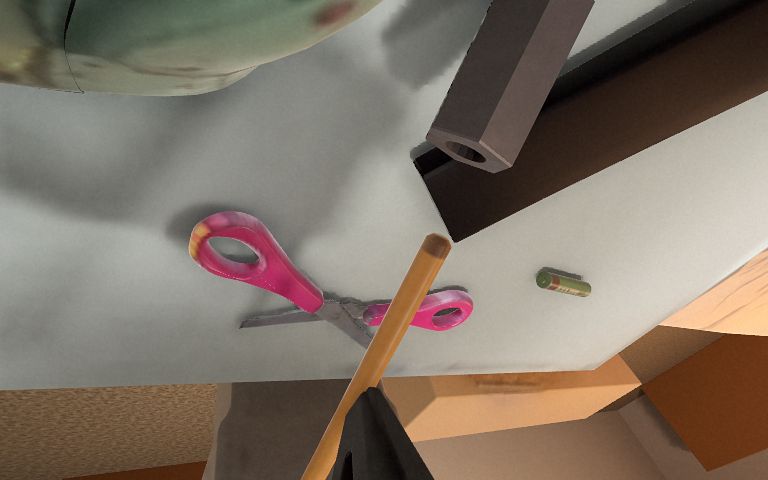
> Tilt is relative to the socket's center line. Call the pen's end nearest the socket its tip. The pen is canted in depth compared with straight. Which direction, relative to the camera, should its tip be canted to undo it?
Away from the camera
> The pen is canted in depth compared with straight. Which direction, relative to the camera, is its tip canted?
Toward the camera
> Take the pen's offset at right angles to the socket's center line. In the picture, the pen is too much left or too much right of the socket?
Too much right
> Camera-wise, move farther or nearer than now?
Nearer
